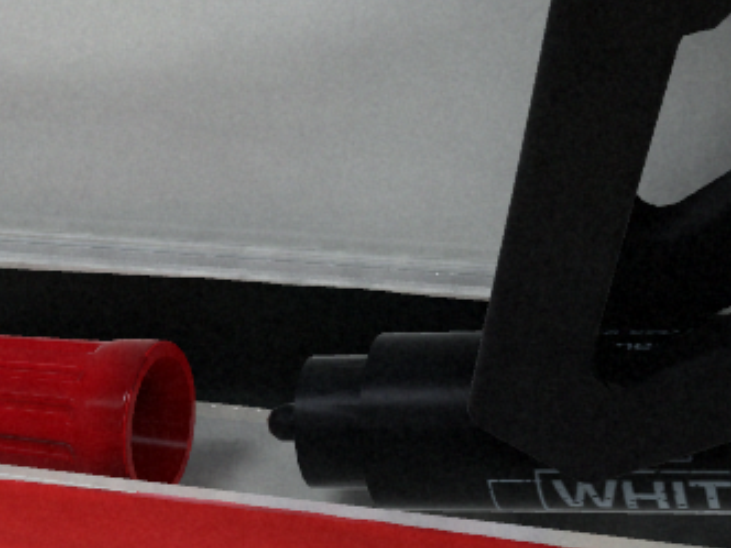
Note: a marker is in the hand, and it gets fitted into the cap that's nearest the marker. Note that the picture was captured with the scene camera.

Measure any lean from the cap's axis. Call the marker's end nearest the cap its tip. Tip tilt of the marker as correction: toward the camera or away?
As correction, the tip should be tilted 3° away from the camera.

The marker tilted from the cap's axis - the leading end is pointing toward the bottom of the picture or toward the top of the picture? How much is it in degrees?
6° down

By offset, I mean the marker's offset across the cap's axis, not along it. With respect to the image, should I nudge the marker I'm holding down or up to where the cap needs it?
down

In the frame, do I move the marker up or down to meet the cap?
down

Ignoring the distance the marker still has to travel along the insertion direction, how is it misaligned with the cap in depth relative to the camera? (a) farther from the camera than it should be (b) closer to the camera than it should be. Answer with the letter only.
b

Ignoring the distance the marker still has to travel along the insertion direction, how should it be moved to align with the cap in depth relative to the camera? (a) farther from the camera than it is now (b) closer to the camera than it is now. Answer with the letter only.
a
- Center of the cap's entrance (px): (161, 425)
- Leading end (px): (268, 423)
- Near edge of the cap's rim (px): (131, 422)
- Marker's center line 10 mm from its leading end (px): (360, 422)
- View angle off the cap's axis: 65°
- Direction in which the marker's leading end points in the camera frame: [-0.93, -0.01, 0.36]
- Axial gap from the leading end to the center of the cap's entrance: 13.0 mm
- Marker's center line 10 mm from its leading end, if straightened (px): (358, 432)
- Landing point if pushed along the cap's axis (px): (155, 411)
